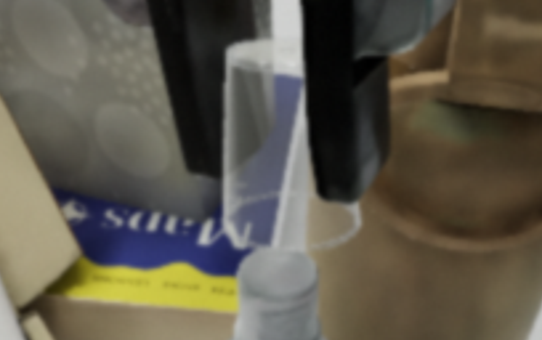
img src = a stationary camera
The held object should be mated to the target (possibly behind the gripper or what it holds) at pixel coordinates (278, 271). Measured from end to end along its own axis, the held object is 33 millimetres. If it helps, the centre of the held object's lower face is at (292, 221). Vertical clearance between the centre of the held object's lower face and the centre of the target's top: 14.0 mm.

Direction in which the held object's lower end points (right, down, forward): [-0.04, 0.85, 0.52]
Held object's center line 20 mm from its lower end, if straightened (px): (294, 135)
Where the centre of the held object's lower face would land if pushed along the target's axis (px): (291, 271)
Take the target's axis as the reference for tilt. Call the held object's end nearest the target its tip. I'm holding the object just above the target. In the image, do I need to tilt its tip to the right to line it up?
No
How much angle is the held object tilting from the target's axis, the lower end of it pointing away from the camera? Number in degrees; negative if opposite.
-15
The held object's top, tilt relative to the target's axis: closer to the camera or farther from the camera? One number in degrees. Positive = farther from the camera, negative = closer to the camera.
15
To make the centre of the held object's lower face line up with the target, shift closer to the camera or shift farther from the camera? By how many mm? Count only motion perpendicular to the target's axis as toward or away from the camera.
0.0 mm
